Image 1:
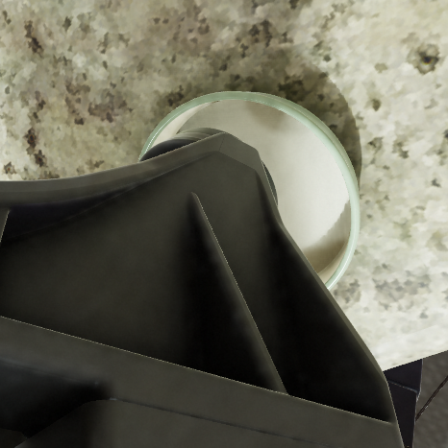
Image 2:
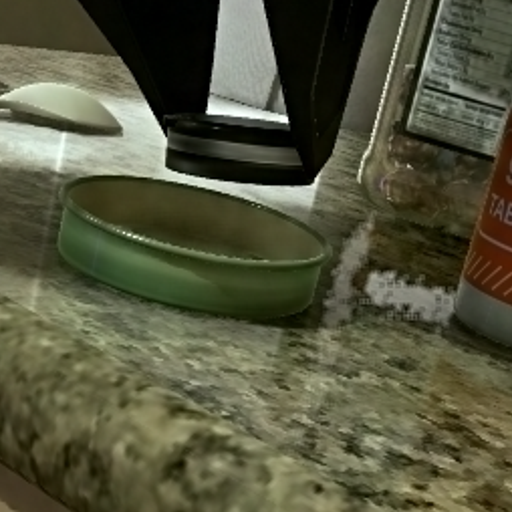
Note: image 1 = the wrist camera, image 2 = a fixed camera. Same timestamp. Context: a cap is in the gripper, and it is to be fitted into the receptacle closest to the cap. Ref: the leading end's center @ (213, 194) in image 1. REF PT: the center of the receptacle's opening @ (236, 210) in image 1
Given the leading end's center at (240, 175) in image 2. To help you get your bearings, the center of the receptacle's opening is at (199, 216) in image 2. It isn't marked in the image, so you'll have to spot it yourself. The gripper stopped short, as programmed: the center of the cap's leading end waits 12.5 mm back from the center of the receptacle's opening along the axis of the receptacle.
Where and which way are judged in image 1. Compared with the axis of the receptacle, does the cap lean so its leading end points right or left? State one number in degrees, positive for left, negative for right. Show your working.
Leading end at (213, 194)
10 mm back along its center line: (195, 207)
If it were straight, that would be at (199, 205)
The difference has a component of 4.0 px left
At about 3.4 px/mm, that's 4.0 / 3.4 = 1.2 mm
Its rear end leans asin(1.2 / 10) = 7° that way, so its leading end points right
=> -7
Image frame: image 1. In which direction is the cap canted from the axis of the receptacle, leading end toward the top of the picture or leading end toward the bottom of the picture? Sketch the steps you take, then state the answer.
Leading end at (213, 194)
10 mm back along its center line: (195, 207)
If it were straight, that would be at (199, 205)
The difference has a component of 3.4 px toward the bottom of the picture
At about 3.44 px/mm, that's 3.4 / 3.44 = 1.0 mm
Its rear end leans asin(1.0 / 10) = 6° that way, so its leading end points toward the top of the picture
=> Up
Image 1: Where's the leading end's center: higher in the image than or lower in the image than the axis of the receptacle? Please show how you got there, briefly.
Leading end at (213, 194), receptacle at (236, 210)
Gap along the axis ≈ 12.5 mm
Pushed straight in, it lands at (228, 181)
Its miss has a component of 27.6 px toward the top of the picture
Scale that way ≈ 3.04 px/mm
Offset = 27.6 / 3.04 = 9.1 mm
=> Higher
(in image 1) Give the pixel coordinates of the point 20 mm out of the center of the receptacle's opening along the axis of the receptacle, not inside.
(211, 234)
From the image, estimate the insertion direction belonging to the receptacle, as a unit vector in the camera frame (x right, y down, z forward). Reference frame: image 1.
[0.41, -0.26, 0.87]
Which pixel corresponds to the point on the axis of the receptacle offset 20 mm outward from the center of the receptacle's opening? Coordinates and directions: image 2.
(215, 143)
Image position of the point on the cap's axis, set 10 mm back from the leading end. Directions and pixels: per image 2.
(243, 137)
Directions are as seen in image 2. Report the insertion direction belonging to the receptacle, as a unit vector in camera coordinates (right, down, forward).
[-0.24, 0.92, 0.29]
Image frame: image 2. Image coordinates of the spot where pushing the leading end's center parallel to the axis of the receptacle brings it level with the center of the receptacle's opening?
(229, 219)
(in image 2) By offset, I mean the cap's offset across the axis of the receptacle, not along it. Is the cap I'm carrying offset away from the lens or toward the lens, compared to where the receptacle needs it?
It's offset away from the lens.
